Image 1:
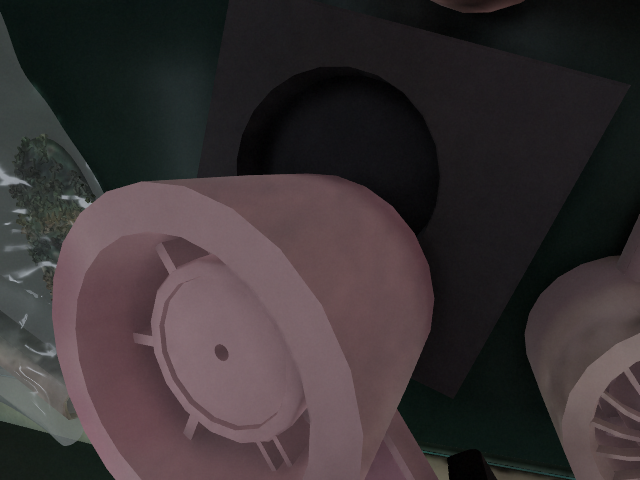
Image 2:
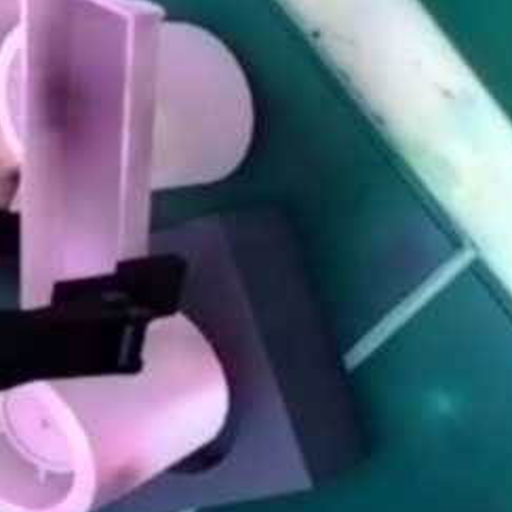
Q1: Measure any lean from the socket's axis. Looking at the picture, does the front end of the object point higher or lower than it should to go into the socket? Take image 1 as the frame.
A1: lower
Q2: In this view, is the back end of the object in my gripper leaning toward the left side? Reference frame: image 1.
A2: Yes
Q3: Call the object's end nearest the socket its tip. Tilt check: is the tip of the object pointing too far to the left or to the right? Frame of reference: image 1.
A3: right
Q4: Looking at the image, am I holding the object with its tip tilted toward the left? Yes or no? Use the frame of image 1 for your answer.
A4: No
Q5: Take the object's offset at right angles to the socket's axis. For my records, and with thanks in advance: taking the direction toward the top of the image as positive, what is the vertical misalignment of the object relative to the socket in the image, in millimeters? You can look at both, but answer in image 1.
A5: -25.8 mm
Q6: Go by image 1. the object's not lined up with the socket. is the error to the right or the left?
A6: to the right
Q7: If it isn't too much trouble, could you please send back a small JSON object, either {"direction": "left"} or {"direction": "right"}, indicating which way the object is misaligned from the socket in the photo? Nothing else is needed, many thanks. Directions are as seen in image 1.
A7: {"direction": "right"}
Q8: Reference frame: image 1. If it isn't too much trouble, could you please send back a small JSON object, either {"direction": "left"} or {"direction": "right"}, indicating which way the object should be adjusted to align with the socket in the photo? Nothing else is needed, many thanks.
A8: {"direction": "left"}
